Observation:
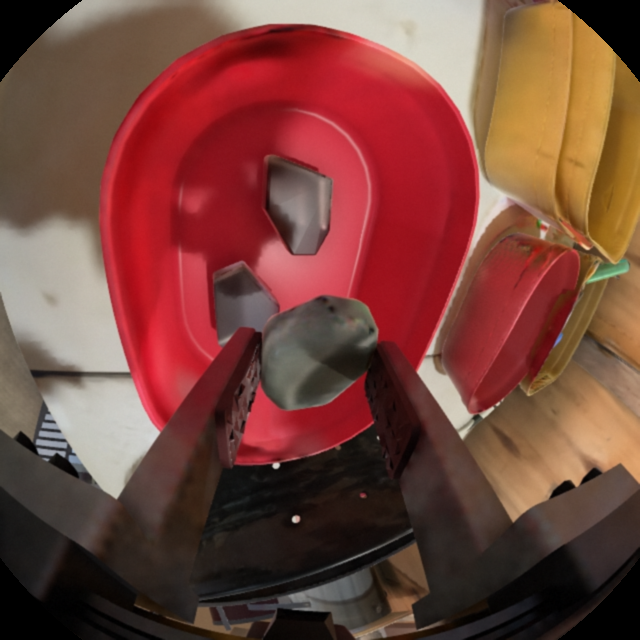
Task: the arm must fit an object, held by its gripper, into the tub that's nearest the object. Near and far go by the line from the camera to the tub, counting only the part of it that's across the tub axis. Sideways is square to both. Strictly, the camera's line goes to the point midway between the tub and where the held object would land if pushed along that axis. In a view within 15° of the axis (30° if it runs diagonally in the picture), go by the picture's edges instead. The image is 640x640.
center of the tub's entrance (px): [312, 325]
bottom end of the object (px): [310, 339]
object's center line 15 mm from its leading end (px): [318, 377]
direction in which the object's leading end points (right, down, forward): [-0.19, -0.71, 0.67]
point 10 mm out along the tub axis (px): [322, 342]
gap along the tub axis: 7 mm
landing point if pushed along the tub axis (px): [303, 328]
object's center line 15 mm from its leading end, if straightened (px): [326, 369]
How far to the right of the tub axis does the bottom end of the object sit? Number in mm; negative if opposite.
-3
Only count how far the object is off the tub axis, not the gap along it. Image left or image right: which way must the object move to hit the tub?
Image right
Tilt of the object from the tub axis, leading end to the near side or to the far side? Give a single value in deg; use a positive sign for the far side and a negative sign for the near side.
-7
